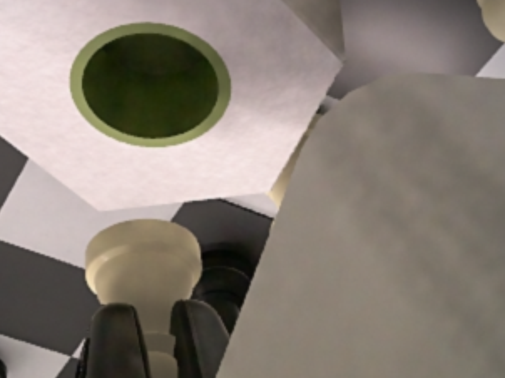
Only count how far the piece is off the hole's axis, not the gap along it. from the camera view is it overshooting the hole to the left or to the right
to the right

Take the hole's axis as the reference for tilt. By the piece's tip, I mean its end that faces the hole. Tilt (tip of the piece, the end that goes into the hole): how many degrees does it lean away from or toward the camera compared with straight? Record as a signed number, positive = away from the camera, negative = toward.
-6°

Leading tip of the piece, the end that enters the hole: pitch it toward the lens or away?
Away

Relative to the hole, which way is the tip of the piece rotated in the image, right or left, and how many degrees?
Left, 7 degrees

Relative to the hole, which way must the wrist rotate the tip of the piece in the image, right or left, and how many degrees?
Right, 7 degrees

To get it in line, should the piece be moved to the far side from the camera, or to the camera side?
To the camera side, 10.7 mm.

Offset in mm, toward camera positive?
-10.7 mm
